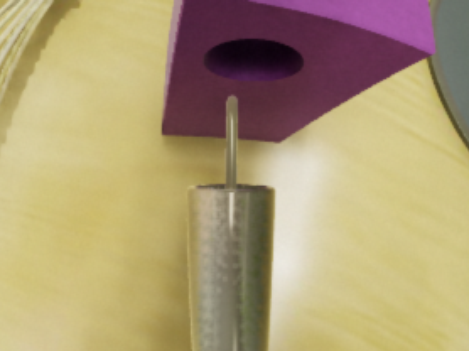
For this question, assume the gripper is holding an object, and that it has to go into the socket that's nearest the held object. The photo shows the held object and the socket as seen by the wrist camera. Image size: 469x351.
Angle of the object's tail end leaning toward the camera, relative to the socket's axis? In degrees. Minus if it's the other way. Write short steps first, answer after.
If it were straight, the object would be seen about 68° from end-on
It's seen about 80° from end-on
Its tail end leans 80 - 68 = 12° away from the camera, so its leading end points toward the camera
Answer: -12

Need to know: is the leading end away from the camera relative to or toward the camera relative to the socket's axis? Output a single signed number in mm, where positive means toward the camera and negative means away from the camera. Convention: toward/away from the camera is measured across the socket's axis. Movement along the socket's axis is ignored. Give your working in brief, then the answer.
Leading end at (232, 96), socket at (253, 62)
Gap along the axis ≈ 9.4 mm
Pushed straight in, it lands at (234, 55)
Its miss has a component of 6.3 px toward the camera
Scale that way ≈ 2.1 px/mm
Offset = 6.3 / 2.1 = 3.0 mm
Answer: 3.0
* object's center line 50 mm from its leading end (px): (230, 329)
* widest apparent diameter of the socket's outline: 100 px
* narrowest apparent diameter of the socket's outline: 43 px
